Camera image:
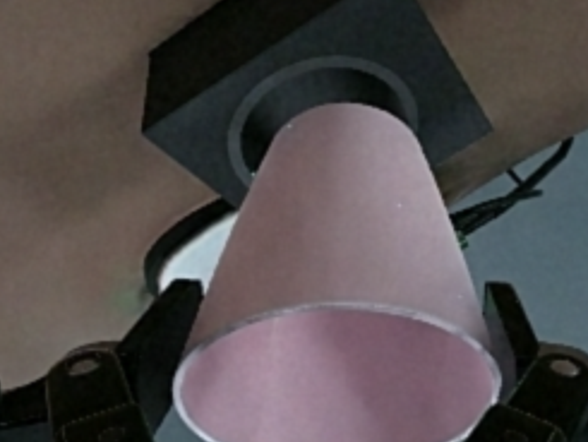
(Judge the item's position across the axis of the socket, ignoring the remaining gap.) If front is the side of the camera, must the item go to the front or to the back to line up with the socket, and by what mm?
To the back, 3.0 mm.
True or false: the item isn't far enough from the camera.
True
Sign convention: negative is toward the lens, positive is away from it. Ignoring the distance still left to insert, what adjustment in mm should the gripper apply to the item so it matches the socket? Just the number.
3.0
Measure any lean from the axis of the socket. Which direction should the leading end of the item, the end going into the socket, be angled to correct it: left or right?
left
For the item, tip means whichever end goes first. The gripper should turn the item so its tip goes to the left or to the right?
So the tip goes to the left.
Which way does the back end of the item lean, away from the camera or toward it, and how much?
Toward the camera, 3 degrees.
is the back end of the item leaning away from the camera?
no
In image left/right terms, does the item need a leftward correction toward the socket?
Yes
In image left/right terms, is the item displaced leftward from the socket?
No
